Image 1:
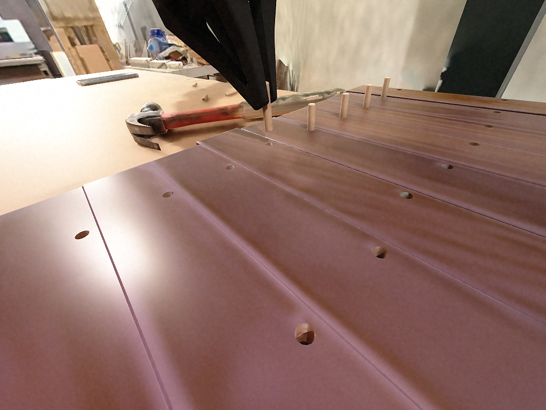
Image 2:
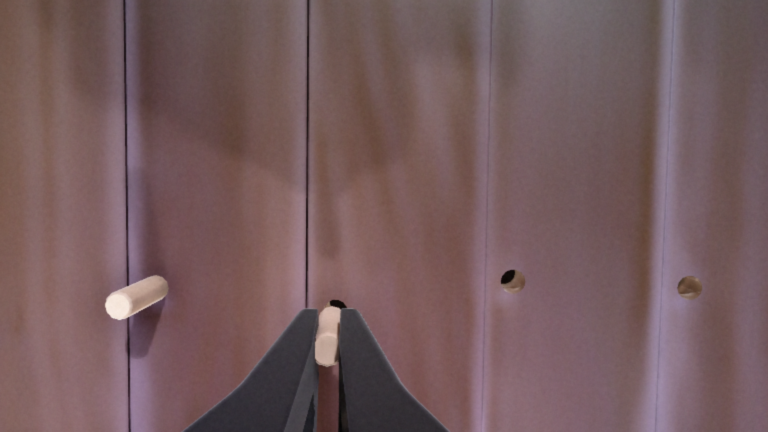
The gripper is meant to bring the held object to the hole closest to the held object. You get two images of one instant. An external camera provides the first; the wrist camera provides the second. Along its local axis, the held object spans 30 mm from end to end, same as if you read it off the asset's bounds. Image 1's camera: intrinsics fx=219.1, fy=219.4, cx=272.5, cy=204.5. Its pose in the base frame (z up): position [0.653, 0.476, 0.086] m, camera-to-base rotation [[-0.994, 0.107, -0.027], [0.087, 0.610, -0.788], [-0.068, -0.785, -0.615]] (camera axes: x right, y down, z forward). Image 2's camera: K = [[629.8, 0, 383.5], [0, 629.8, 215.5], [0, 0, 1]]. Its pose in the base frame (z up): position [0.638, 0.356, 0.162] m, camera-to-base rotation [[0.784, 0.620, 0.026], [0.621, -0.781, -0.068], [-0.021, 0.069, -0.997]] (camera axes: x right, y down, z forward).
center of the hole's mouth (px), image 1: [269, 144]
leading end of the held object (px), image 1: [268, 130]
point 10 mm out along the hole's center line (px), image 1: [268, 130]
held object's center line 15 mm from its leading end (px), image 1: [266, 107]
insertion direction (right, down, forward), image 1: [0.07, 0.79, 0.62]
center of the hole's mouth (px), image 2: [335, 311]
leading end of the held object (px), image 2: [332, 319]
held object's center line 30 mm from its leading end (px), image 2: [327, 350]
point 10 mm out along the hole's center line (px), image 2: [330, 322]
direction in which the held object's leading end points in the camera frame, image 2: [-0.06, 0.00, 1.00]
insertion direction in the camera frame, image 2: [0.02, -0.07, 1.00]
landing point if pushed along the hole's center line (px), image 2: [336, 308]
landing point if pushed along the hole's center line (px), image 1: [270, 144]

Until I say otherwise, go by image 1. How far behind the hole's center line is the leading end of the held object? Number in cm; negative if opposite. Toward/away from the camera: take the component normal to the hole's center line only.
-0.08

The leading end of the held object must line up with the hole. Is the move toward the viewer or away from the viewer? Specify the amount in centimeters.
away, 0.08 cm

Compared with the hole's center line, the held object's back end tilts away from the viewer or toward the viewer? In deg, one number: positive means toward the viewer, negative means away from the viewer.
+6

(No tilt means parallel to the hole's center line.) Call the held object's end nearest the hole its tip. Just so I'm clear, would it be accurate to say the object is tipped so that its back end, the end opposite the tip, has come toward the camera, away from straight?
Yes

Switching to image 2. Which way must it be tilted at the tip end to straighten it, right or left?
right

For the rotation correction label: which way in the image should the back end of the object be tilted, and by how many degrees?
Left, 4°
